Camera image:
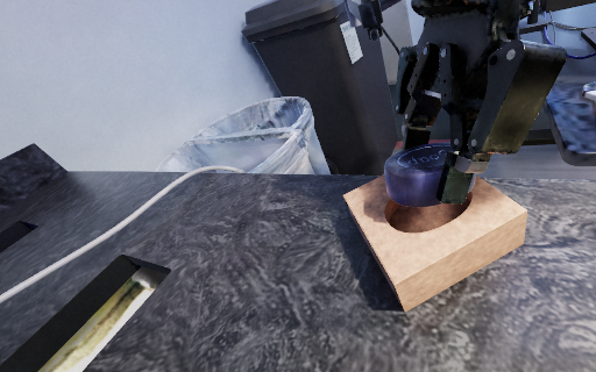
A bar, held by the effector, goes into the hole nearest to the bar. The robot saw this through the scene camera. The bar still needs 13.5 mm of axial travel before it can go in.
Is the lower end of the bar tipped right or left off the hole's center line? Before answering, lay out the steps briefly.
Lower end at (430, 187)
20 mm back along its center line: (429, 166)
If it were straight, that would be at (426, 169)
The difference has a component of 3.5 px right
At about 1.3 px/mm, that's 3.5 / 1.3 = 2.7 mm
Its tail end leans asin(2.7 / 20) = 8° that way, so its lower end points left
So: Left

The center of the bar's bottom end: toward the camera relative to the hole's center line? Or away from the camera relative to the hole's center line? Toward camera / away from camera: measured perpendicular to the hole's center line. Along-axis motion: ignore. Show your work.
Lower end at (430, 187), hole at (426, 202)
Gap along the axis ≈ 13.5 mm
Pushed straight in, it lands at (432, 199)
Its miss has a component of 2.2 px away from the camera
Scale that way ≈ 0.84 px/mm
Offset = 2.2 / 0.84 = 2.6 mm
So: Away

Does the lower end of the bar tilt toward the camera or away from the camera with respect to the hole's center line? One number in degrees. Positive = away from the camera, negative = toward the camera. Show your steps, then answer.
If it were straight, the bar would be seen about 47° from end-on
It's seen about 59° from end-on
Its tail end leans 59 - 47 = 12° away from the camera, so its lower end points toward the camera
So: -12

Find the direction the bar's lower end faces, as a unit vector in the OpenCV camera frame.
[0.14, 0.89, 0.44]

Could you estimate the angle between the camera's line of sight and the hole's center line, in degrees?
44°
